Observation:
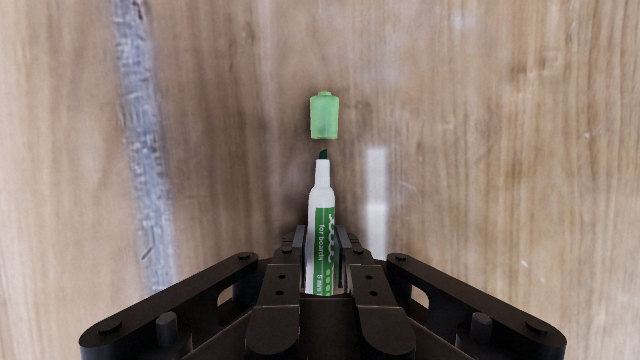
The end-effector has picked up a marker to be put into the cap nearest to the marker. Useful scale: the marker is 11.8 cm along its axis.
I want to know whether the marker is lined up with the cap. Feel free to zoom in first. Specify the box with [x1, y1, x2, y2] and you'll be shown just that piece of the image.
[270, 110, 370, 210]
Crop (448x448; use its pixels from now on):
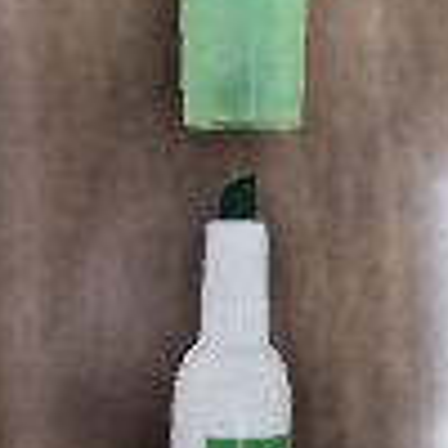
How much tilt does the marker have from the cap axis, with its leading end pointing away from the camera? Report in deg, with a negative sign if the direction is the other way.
1
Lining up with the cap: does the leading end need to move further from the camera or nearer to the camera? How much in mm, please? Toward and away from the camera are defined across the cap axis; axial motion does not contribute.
Hard to tell from this view: probably between 11.0 mm nearer and 18.0 mm further. A closer look or another angle would help.
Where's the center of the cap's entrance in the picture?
(242, 125)
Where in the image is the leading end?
(244, 173)
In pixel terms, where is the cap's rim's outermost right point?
(278, 125)
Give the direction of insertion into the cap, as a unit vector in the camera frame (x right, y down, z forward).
[0.01, -1.00, -0.09]
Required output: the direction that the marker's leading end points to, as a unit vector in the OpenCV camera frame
[0.03, -1.00, -0.08]
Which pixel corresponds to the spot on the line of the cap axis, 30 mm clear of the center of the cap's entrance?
(238, 347)
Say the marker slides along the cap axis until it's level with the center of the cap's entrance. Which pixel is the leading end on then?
(244, 126)
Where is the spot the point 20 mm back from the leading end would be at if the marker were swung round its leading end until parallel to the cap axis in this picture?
(241, 319)
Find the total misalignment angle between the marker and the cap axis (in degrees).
1
